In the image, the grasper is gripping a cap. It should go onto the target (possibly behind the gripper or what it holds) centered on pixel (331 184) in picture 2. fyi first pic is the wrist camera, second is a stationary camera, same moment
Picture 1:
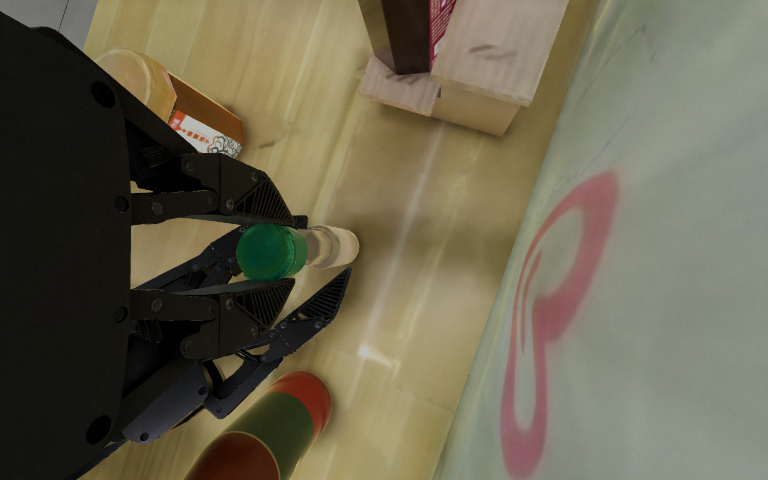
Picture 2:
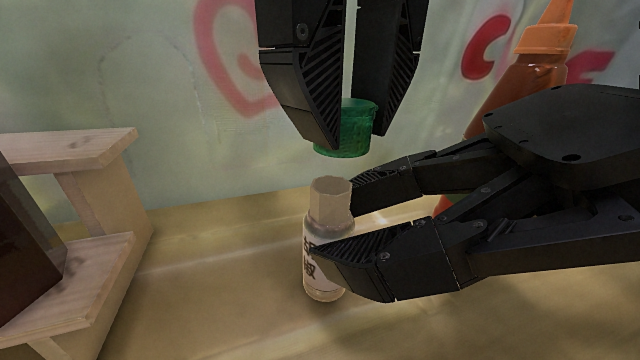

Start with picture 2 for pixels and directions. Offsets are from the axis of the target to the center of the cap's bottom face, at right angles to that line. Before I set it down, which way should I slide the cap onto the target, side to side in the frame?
Left

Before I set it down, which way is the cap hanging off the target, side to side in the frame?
Right
